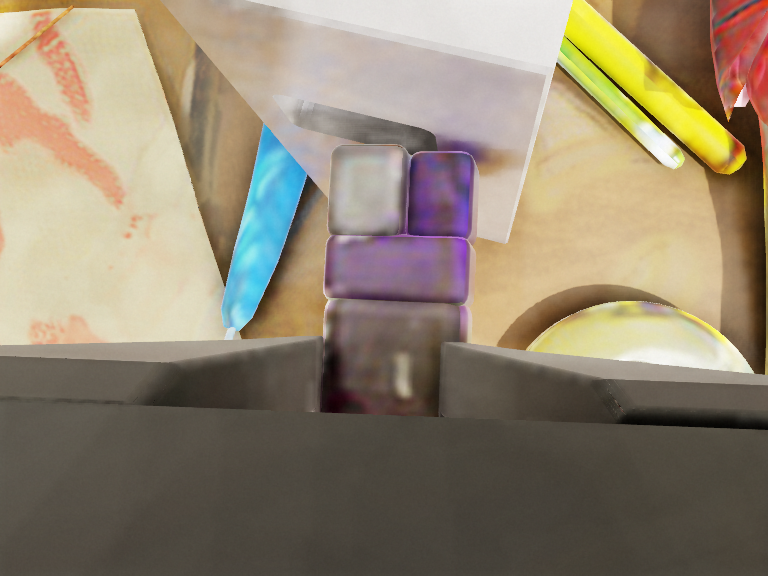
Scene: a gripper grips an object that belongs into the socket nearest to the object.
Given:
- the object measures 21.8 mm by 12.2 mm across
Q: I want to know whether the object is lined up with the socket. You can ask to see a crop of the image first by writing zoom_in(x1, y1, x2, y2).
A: zoom_in(170, 20, 640, 490)
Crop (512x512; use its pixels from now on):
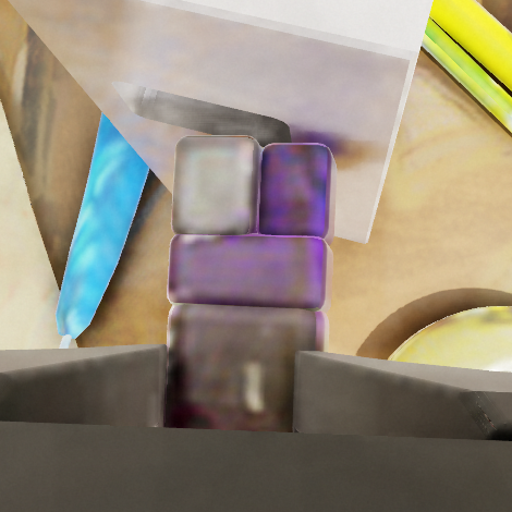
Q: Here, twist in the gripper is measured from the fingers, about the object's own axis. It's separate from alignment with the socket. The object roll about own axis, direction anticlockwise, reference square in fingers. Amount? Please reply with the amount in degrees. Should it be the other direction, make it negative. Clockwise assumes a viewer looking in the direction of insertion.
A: 12.9
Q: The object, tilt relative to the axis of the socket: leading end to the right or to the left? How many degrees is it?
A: 12.8° left
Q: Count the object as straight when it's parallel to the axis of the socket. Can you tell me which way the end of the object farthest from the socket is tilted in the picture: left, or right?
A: Right
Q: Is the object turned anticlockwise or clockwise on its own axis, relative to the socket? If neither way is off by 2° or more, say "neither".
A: anticlockwise
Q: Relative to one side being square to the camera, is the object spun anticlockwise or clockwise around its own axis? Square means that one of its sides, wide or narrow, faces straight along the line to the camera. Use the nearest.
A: anticlockwise
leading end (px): (256, 143)
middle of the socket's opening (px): (205, 118)
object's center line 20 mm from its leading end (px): (249, 283)
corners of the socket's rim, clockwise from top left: (107, 78), (288, 121), (293, 154), (134, 115)
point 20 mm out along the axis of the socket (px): (166, 252)
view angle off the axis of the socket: 74.7°
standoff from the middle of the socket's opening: 2 mm
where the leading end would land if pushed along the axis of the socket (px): (259, 132)
